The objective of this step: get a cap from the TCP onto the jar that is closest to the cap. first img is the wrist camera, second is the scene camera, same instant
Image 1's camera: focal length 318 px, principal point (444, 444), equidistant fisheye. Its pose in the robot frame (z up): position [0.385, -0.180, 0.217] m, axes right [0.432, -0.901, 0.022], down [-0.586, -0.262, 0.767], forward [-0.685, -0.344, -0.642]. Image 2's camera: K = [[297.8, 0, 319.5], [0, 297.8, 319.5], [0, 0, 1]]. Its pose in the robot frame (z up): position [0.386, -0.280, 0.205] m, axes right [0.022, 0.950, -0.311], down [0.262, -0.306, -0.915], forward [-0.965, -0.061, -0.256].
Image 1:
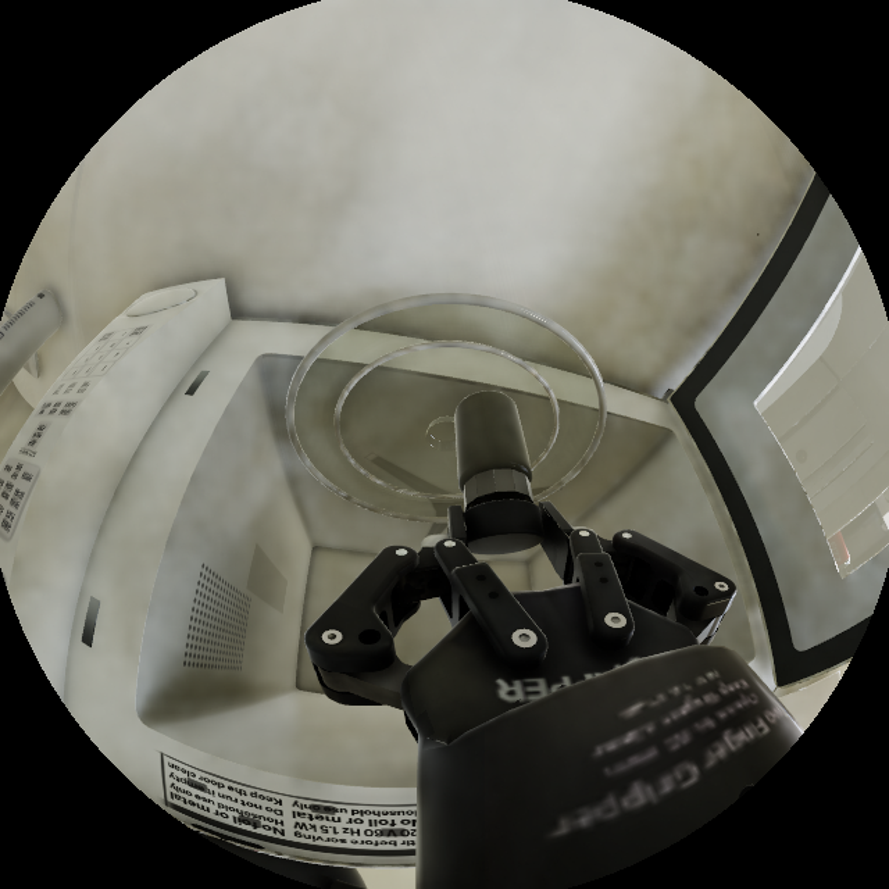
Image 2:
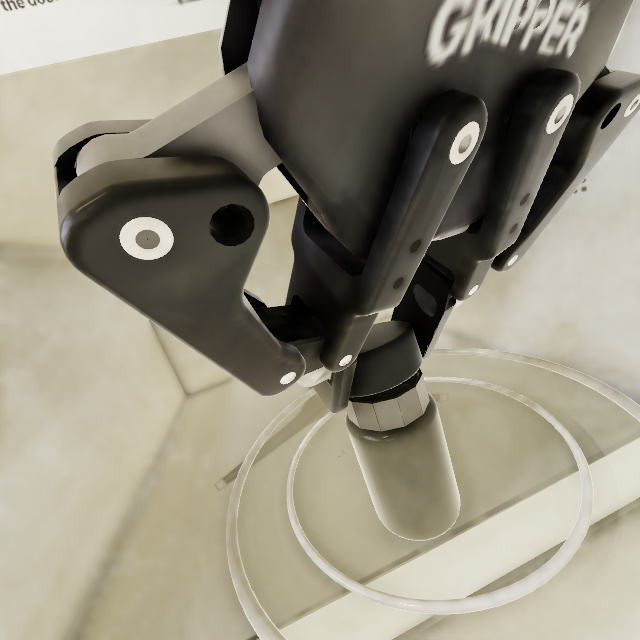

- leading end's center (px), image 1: (500, 514)
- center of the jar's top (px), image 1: (499, 509)
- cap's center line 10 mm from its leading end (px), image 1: (502, 532)
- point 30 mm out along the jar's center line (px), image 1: (505, 562)
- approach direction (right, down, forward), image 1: [-0.02, -0.77, 0.64]
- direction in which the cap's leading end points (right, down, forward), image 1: [-0.02, -0.83, 0.55]
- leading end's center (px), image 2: (375, 373)
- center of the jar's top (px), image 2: (379, 378)
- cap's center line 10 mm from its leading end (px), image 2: (367, 352)
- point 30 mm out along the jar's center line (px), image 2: (360, 316)
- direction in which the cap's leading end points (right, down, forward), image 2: [0.36, 0.92, 0.15]
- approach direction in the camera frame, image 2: [0.31, 0.92, 0.26]
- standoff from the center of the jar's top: 2.6 mm
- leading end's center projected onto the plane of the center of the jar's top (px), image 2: (376, 378)
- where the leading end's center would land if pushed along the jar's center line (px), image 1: (499, 510)

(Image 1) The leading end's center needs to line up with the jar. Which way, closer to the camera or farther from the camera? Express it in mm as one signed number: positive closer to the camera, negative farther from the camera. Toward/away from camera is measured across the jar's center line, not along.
1.5

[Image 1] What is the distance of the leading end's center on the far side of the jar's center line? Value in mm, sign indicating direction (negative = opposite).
1.5

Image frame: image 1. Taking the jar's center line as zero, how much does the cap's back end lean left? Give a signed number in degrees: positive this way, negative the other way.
1.3

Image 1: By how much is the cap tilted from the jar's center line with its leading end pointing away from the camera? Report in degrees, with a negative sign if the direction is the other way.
-6.3

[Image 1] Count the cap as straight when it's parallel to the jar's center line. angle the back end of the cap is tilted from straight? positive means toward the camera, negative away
-6.3°

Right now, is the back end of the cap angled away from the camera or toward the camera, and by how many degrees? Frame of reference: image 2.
Away from the camera, 5.6 degrees

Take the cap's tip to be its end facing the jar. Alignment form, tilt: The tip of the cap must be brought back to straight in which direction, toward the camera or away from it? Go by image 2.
The tip must be brought back 5.6° away from the camera.
